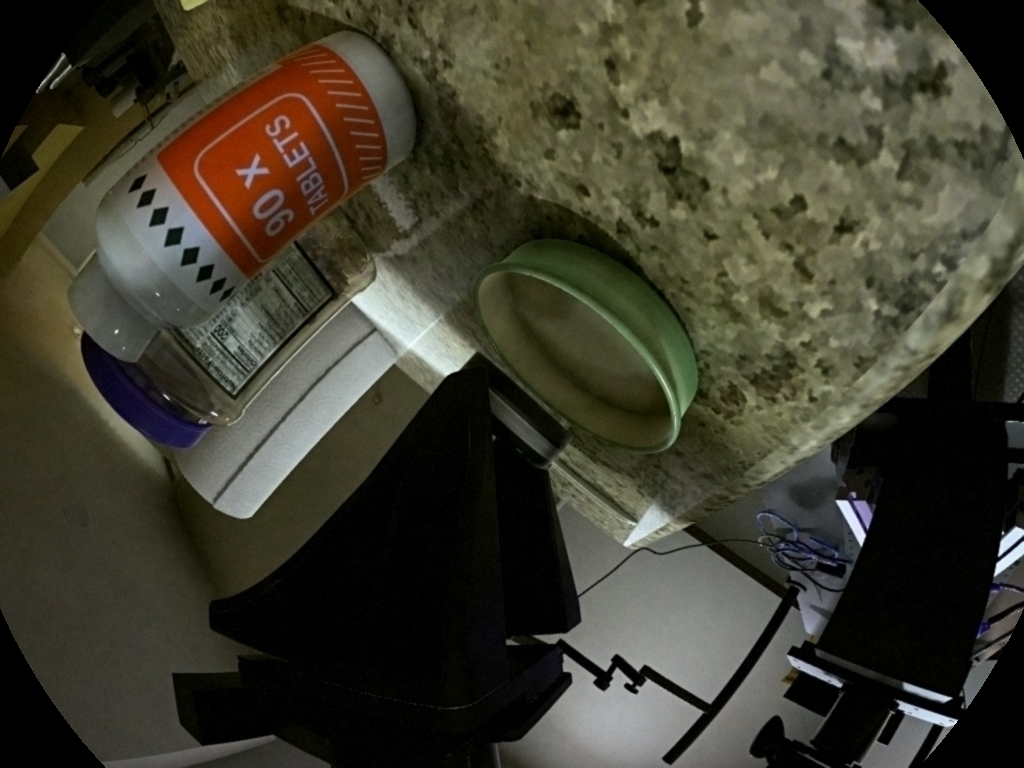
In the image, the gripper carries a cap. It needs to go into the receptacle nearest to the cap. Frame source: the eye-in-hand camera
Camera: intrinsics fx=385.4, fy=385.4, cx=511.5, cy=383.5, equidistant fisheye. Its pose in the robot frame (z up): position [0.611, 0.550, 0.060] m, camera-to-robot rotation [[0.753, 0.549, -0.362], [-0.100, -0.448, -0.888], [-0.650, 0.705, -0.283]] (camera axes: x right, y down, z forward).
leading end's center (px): [525, 393]
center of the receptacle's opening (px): [564, 371]
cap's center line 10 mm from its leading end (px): [504, 417]
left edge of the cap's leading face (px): [478, 351]
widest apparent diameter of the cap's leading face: 129 px
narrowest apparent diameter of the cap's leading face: 3 px
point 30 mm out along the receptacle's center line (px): [495, 449]
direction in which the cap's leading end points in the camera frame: [0.67, -0.74, 0.01]
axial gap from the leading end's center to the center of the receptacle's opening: 8.9 mm
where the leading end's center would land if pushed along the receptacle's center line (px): [543, 373]
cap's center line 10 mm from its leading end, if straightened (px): [504, 417]

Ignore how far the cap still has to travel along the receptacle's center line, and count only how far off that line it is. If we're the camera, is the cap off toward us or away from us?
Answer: away from us

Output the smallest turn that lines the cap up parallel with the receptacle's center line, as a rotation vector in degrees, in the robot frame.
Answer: [-15, 5, 0]

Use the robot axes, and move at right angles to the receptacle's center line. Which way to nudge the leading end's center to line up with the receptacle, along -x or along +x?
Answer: +x

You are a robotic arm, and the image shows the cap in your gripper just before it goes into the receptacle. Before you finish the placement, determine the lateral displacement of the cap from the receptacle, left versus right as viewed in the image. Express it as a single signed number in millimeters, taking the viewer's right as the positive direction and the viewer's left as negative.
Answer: -4.2 mm

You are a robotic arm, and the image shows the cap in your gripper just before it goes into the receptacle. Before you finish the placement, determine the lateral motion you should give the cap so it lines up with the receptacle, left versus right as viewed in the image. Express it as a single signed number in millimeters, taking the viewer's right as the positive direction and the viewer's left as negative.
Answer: +4.2 mm

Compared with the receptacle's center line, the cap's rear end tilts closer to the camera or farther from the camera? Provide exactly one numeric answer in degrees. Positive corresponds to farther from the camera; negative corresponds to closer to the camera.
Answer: 16
